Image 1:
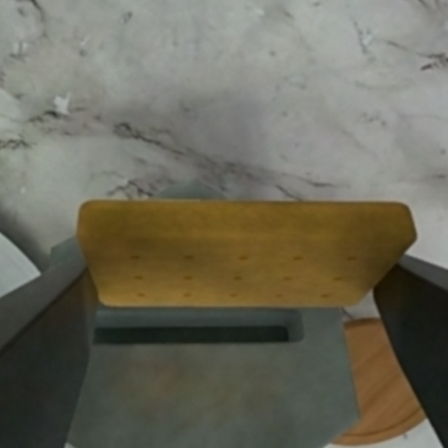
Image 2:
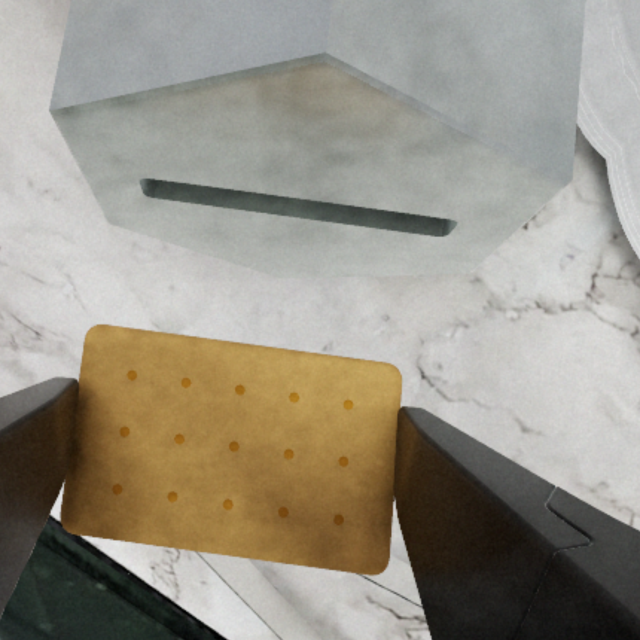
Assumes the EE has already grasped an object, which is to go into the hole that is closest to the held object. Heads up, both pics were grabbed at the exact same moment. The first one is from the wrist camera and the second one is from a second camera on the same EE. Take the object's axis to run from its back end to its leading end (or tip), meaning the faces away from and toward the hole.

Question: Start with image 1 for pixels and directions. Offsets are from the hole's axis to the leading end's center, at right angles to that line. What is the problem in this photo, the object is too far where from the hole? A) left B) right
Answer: B
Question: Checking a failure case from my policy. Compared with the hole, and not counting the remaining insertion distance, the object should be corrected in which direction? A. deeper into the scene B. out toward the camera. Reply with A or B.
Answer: B
